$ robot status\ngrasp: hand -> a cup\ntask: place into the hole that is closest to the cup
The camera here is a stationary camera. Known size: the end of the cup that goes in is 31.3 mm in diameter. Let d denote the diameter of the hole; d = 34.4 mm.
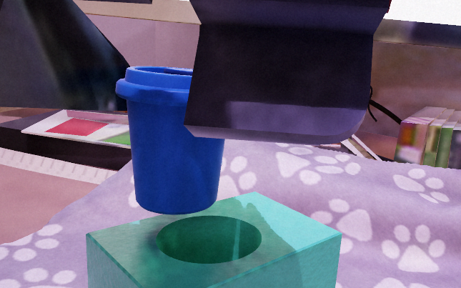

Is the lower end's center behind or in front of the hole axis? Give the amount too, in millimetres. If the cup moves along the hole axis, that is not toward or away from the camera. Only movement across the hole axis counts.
behind, 12.3 mm
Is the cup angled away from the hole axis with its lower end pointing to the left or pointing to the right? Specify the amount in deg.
0 degrees
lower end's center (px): (177, 200)
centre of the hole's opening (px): (210, 236)
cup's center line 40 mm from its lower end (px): (180, 86)
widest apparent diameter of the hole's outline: 106 px
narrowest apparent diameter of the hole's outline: 48 px
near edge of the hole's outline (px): (211, 263)
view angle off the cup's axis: 69 degrees
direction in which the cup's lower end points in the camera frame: [-0.10, 0.97, 0.24]
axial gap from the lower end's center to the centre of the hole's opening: 7.9 mm
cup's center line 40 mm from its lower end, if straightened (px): (179, 86)
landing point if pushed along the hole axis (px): (177, 221)
